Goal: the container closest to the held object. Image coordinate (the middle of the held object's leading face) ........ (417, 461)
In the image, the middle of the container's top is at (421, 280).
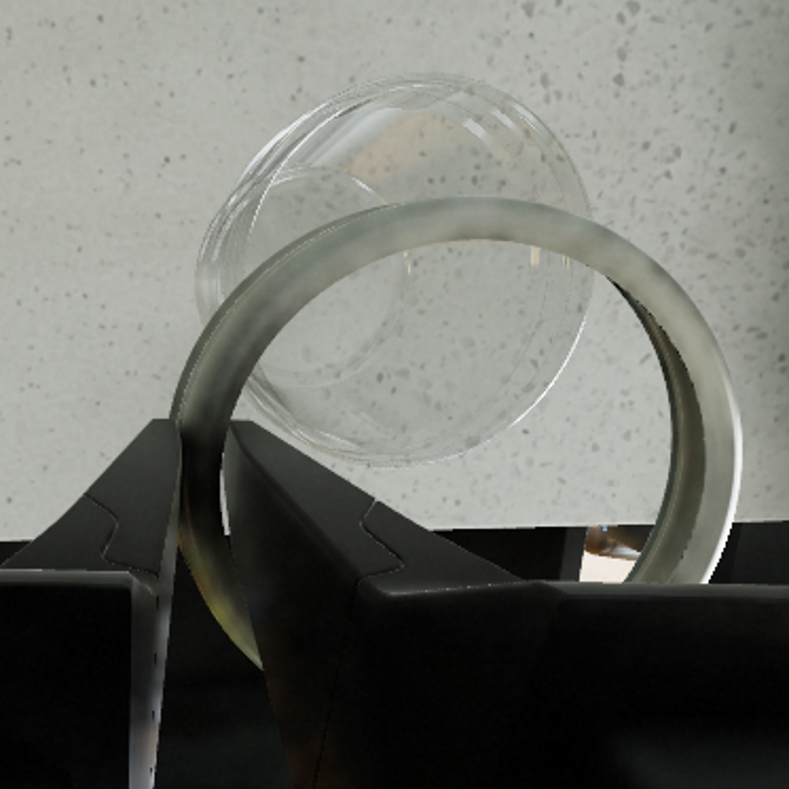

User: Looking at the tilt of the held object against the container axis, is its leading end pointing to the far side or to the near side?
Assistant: far side
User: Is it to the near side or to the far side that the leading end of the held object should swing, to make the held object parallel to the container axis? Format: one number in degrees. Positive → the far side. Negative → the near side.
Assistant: -9
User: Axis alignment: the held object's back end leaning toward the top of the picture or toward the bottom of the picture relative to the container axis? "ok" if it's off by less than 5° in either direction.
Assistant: ok
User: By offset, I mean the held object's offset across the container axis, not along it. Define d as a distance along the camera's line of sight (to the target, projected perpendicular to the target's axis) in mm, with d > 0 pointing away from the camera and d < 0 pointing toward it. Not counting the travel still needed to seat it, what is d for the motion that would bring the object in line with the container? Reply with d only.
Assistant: 8
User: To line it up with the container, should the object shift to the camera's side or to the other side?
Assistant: the other side
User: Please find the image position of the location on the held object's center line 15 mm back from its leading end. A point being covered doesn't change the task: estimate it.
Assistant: (459, 484)
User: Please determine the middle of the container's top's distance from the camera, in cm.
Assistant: 15.4 cm
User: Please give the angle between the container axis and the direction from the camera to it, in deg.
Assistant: 32°
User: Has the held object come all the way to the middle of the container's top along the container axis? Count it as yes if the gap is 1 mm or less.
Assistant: no
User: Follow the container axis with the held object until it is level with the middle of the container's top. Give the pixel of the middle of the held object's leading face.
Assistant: (347, 428)
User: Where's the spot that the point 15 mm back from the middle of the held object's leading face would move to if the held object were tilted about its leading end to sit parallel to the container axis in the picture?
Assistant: (472, 487)
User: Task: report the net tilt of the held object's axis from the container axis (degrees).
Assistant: 9°
